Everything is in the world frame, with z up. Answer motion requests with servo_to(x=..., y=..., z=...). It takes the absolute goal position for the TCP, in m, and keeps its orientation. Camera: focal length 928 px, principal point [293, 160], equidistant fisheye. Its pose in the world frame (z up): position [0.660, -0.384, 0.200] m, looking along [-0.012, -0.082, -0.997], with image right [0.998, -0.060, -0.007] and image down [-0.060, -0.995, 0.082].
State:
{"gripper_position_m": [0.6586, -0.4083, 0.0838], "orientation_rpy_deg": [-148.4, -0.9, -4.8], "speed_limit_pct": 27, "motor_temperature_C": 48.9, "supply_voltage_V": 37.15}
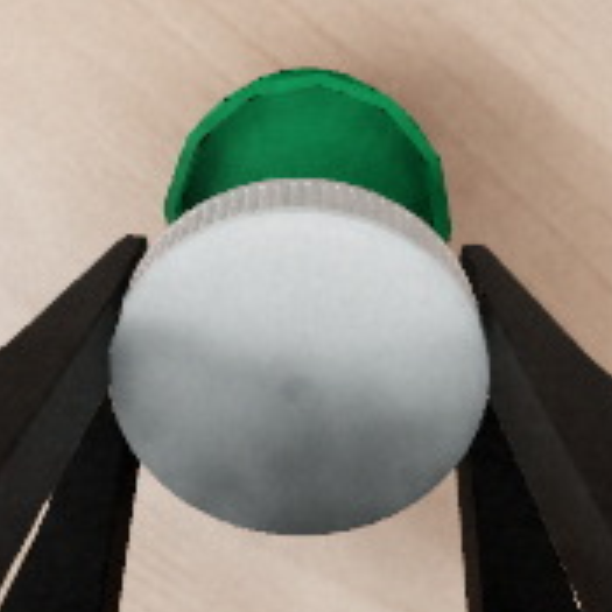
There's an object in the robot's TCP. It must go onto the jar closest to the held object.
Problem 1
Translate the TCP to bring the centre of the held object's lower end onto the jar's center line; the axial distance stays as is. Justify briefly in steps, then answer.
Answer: Now at [0.6586, -0.4083, 0.0838]
Move by [0.0017, 0.0134, 0.0000]
x: 0.6586 + 0.0017 = 0.6603
y: -0.4083 + 0.0134 = -0.3949
z: 0.0838 + 0.0000 = 0.0838
So: servo_to(x=0.6603, y=-0.3949, z=0.0838)
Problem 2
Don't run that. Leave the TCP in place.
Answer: servo_to(x=0.6586, y=-0.4083, z=0.0838)
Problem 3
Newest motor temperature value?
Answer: 48.9 C
